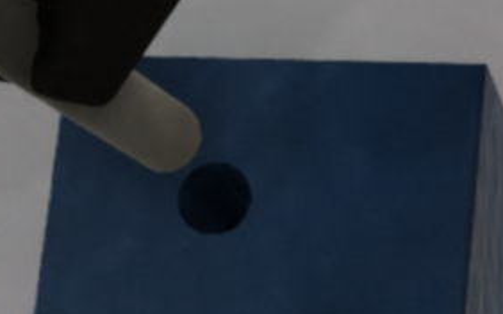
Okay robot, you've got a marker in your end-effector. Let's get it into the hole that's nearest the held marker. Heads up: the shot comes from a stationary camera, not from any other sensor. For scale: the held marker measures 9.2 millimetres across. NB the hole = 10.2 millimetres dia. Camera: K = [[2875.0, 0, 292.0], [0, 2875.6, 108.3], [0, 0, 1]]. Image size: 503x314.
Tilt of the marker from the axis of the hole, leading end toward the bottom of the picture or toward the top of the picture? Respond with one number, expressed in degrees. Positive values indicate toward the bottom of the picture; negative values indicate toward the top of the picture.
-4
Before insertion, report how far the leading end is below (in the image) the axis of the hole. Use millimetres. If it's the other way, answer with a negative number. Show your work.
Leading end at (170, 139), hole at (214, 198)
Gap along the axis ≈ 20.9 mm
Pushed straight in, it lands at (208, 189)
Its miss has a component of 8.9 px toward the top of the picture
Scale that way ≈ 7.15 px/mm
Offset = 8.9 / 7.15 = 1.2 mm
So: -1.2
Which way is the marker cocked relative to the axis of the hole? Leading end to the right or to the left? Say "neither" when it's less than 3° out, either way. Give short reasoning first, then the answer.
Leading end at (170, 139)
30 mm back along its center line: (75, 77)
If it were straight, that would be at (107, 56)
The difference has a component of 32.2 px to the left
At about 8.28 px/mm, that's 32.2 / 8.28 = 3.9 mm
Its tail end leans asin(3.9 / 30) = 7° that way, so its leading end points to the right
So: Right
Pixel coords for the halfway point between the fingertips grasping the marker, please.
(27, 92)
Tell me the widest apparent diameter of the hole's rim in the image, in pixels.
76 px
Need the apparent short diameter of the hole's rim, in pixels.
69 px
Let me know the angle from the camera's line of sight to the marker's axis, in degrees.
26°
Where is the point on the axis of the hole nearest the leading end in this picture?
(176, 148)
